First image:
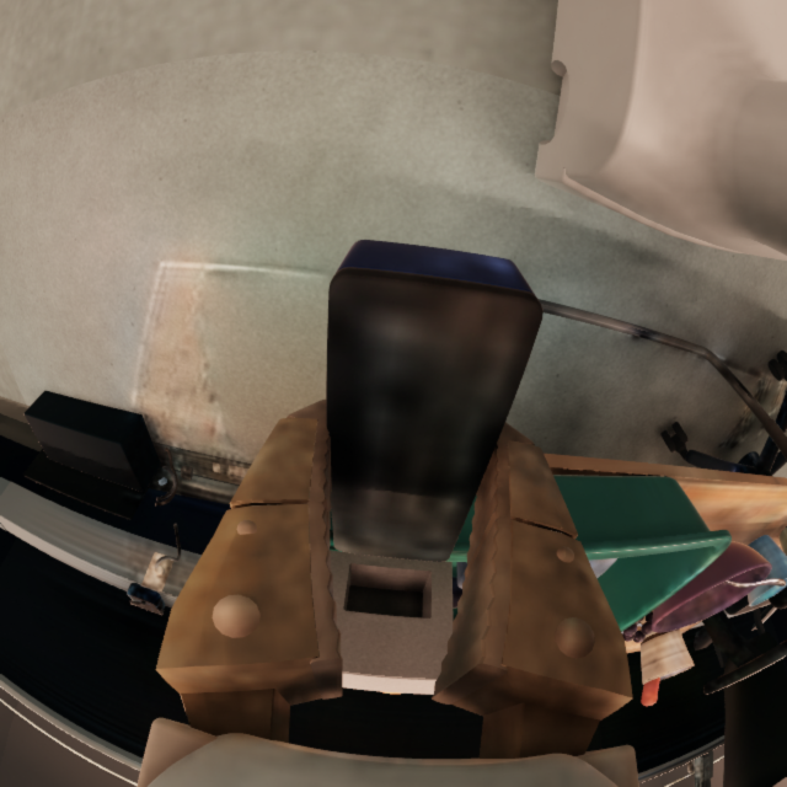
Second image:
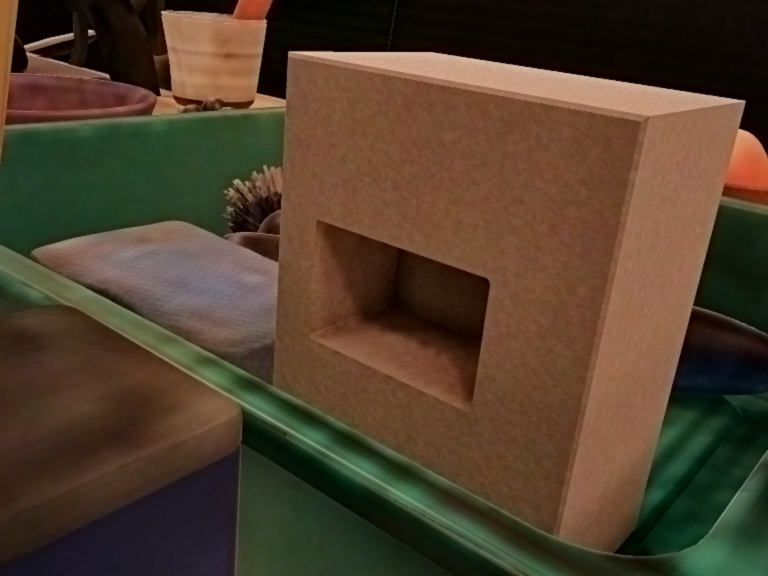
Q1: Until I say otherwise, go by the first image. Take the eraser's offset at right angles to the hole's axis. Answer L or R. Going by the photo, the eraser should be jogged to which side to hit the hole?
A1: R
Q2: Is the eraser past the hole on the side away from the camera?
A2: Yes
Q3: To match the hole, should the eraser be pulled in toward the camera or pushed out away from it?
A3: Pulled in
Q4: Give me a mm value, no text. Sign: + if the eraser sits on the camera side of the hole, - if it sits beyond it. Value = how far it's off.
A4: -1.5
